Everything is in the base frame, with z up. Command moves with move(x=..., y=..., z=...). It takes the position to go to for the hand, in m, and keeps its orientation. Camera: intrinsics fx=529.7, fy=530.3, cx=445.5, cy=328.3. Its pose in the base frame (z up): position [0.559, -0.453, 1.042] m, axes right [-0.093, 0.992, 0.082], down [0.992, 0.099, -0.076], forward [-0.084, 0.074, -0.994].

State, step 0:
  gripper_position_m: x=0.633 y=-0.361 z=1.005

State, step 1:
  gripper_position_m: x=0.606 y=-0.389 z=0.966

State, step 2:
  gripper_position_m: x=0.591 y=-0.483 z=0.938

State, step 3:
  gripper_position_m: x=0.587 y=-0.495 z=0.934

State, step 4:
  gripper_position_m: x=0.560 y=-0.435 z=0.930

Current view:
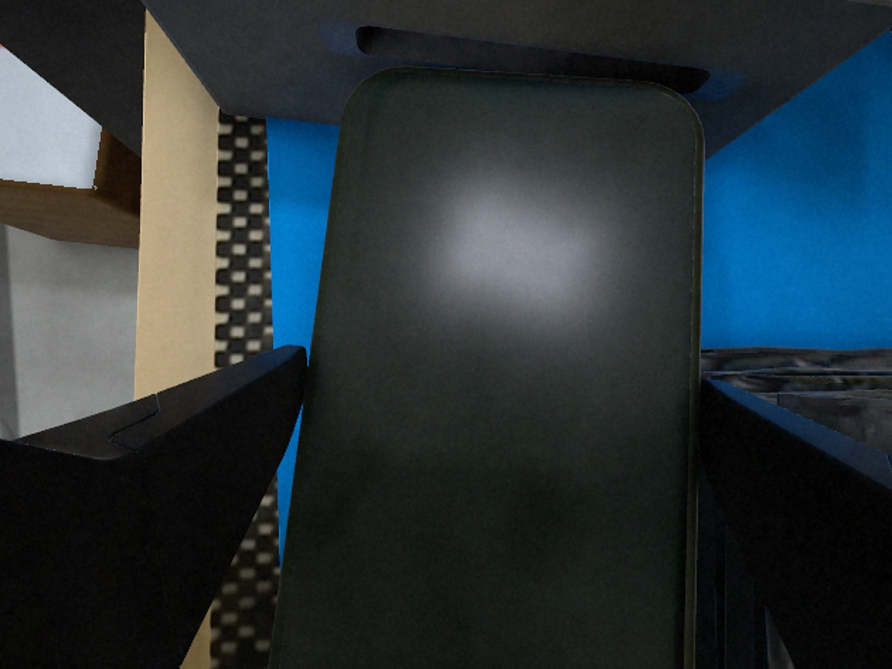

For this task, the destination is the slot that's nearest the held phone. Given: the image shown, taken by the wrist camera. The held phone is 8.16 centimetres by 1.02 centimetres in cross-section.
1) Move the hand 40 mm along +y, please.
move(x=0.560, y=-0.395, z=0.930)
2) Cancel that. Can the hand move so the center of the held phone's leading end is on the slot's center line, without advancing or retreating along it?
move(x=0.560, y=-0.433, z=0.931)
